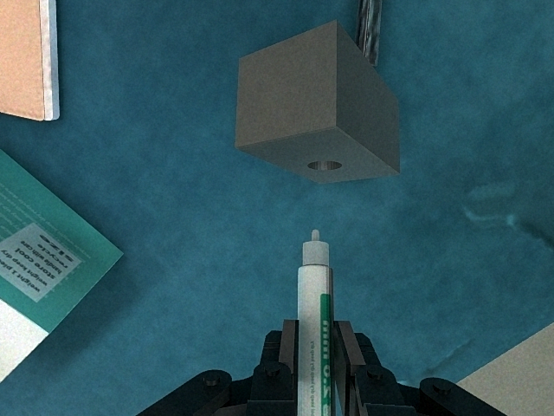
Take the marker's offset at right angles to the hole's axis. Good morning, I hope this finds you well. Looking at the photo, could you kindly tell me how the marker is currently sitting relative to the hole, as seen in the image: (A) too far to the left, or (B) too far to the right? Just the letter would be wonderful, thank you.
A
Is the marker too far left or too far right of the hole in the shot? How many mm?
Left, 4 mm
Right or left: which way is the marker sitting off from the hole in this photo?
left
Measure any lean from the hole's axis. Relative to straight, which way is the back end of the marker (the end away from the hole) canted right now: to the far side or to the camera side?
Camera side
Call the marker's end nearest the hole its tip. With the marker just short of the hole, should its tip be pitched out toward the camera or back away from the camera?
Out toward the camera
